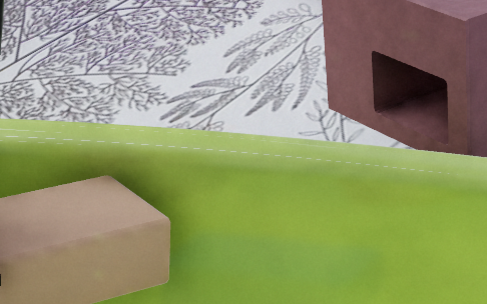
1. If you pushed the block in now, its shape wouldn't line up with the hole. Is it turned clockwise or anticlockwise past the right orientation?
It's turned clockwise past it.
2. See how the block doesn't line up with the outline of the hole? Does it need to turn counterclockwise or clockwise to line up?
counterclockwise
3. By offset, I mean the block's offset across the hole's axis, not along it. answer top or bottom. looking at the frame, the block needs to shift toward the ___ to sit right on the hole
top
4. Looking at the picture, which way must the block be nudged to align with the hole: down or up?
Up
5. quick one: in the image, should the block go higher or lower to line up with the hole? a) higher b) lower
a
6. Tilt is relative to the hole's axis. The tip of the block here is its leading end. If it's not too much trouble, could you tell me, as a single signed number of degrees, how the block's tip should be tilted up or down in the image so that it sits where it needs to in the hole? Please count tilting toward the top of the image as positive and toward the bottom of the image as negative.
+6°
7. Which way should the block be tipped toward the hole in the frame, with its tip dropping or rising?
rising
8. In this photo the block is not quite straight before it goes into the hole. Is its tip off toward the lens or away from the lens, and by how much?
Away from the lens, 4°
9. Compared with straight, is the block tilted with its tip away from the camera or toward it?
It's tilted with its tip away from the camera.
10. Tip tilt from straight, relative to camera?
4° away from the camera.
